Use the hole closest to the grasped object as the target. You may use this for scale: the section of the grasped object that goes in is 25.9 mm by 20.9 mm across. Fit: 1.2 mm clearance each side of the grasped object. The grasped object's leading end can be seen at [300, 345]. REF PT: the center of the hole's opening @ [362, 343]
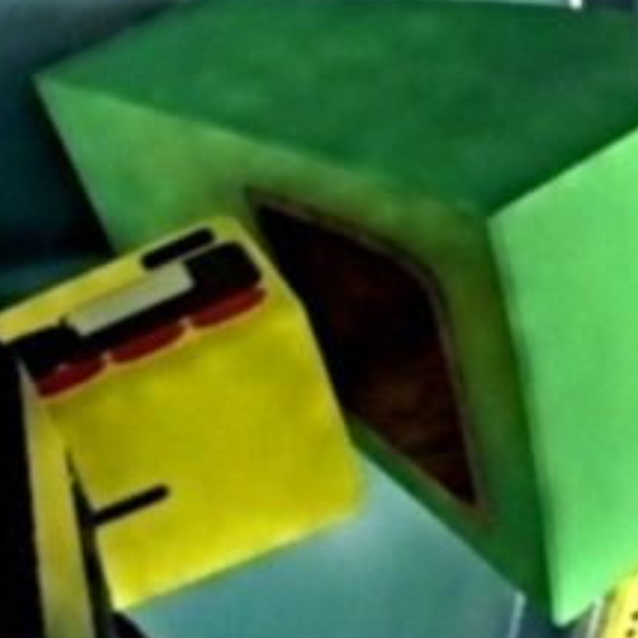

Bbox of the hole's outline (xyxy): [251, 195, 479, 517]
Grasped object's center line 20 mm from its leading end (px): [92, 434]
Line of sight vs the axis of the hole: 70°
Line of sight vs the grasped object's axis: 84°
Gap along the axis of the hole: 5.2 mm
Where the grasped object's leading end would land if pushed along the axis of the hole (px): [348, 317]
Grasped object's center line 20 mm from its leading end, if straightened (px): [100, 456]

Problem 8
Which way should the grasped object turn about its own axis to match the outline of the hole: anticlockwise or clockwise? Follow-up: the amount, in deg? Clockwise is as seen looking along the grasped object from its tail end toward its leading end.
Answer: Clockwise, 2°

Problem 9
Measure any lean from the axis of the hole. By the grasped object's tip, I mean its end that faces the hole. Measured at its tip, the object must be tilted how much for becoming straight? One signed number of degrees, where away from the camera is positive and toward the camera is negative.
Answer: +11°

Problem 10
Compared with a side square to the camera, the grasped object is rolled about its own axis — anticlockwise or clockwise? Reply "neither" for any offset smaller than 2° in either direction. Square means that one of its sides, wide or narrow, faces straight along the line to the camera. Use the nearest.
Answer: Clockwise

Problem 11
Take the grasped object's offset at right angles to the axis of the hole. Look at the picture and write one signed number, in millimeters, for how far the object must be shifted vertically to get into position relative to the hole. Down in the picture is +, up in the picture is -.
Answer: +2.6 mm

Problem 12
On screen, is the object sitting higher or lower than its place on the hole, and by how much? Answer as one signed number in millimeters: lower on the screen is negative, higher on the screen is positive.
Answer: +2.6 mm

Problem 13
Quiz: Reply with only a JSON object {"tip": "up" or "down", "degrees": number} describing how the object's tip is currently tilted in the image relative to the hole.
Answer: {"tip": "down", "degrees": 6}

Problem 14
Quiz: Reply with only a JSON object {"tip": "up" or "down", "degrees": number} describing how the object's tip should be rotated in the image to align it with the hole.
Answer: {"tip": "up", "degrees": 6}
